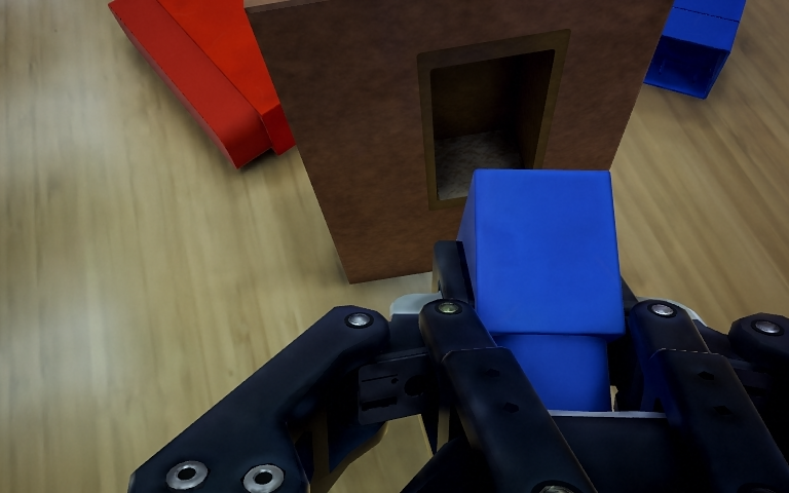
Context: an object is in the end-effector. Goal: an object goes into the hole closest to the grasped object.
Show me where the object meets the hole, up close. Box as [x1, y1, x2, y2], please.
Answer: [250, 0, 710, 460]
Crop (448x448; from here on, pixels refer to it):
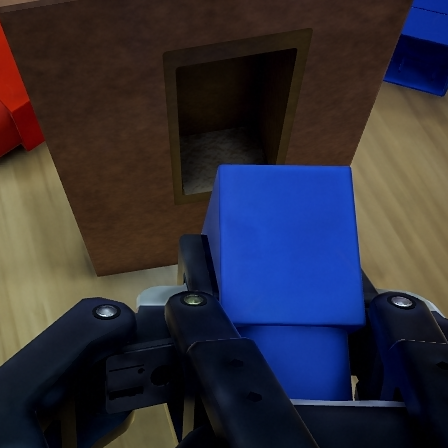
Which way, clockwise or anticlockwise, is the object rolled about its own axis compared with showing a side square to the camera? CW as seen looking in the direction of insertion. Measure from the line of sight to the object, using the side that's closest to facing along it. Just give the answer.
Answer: Clockwise
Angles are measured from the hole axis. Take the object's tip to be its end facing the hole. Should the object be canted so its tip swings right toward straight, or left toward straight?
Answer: Left
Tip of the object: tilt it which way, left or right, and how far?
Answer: 11° to the left
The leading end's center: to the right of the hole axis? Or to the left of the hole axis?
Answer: Right
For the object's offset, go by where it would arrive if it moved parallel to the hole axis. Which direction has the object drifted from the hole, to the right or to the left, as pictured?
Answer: It has drifted to the right.
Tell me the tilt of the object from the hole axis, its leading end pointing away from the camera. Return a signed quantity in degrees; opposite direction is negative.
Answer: -7
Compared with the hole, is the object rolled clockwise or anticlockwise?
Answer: Clockwise
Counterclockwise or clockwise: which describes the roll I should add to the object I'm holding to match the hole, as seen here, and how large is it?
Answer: Counterclockwise, 4°.
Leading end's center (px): x=261, y=212
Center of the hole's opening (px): x=231, y=132
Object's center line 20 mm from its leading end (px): x=264, y=280
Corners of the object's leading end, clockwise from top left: x=218, y=163, x=352, y=165, x=291, y=247, x=198, y=245
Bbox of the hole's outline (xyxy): [175, 47, 298, 195]
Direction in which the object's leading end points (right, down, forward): [0.02, -0.95, 0.32]
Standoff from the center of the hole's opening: 2.98 cm
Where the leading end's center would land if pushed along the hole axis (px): x=239, y=129
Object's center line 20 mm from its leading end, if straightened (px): x=278, y=276
